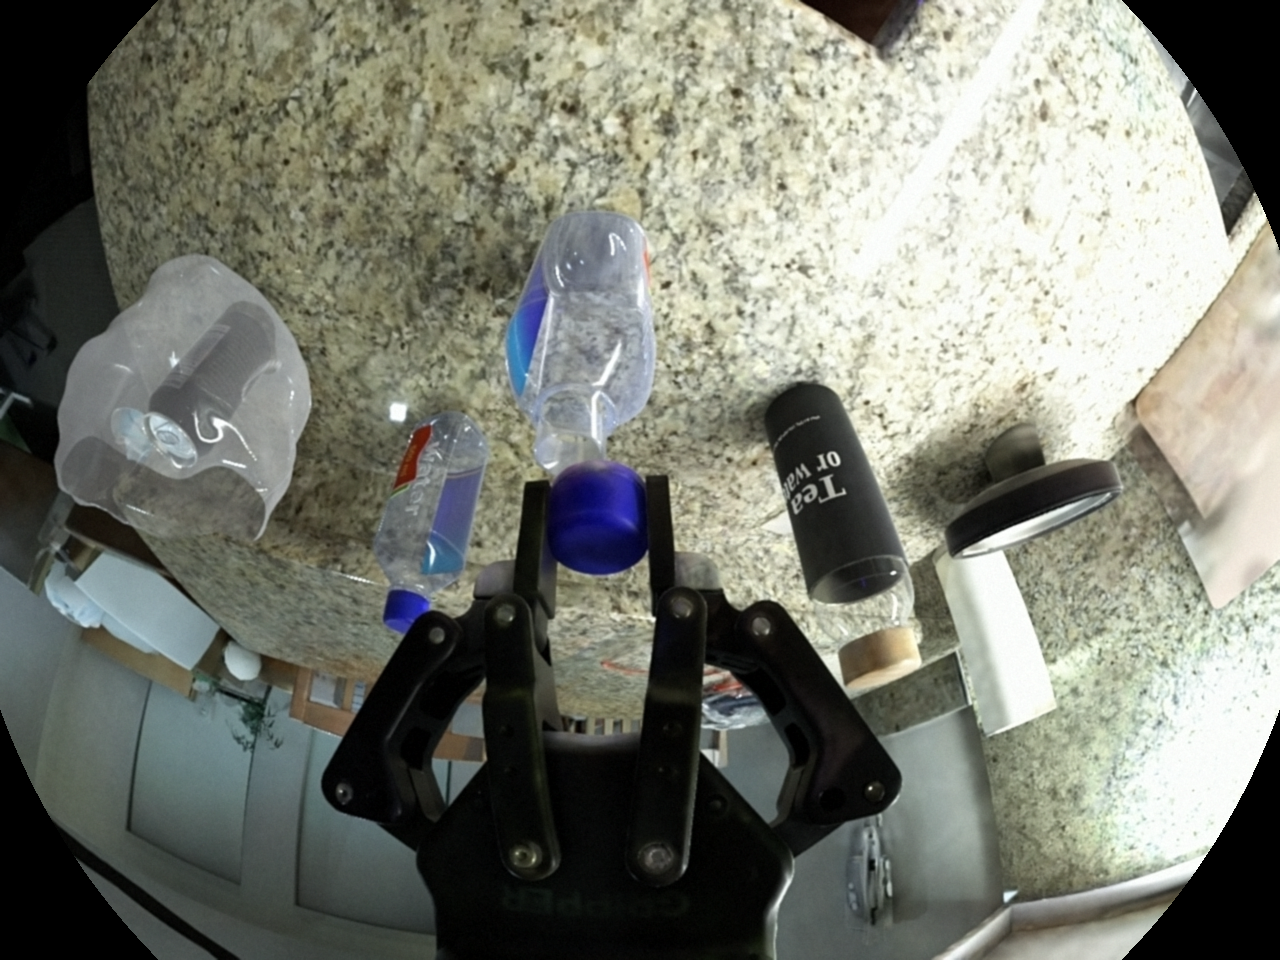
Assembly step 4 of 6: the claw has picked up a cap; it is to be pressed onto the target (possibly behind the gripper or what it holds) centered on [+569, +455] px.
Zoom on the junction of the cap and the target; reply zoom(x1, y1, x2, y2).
zoom(450, 400, 700, 650)
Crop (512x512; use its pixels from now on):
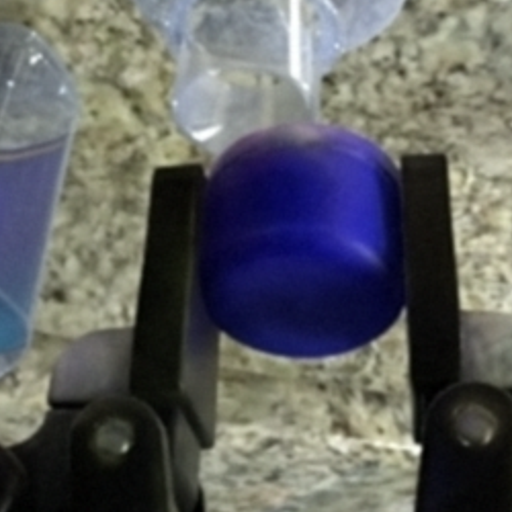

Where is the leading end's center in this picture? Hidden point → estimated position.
[305, 195]

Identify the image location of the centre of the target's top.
[244, 113]

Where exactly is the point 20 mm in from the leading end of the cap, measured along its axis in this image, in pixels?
[301, 299]

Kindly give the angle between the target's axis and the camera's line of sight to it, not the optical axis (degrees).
48 degrees

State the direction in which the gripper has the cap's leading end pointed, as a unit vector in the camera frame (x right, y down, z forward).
[-0.03, -0.70, 0.71]

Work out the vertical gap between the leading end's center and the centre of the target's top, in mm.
18.7 mm

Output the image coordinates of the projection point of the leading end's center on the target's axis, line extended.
[236, 202]

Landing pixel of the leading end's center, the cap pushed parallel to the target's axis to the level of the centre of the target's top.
[308, 106]

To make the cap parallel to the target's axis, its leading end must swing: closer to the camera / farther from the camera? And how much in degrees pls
Closer, 6 degrees

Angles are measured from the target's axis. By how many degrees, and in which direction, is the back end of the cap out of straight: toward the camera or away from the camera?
6°, toward the camera

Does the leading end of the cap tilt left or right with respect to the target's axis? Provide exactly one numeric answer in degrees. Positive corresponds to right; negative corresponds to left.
1

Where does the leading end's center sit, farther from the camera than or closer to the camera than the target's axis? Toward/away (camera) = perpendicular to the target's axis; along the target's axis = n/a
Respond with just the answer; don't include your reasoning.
Closer

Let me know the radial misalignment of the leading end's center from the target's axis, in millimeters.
10.9 mm
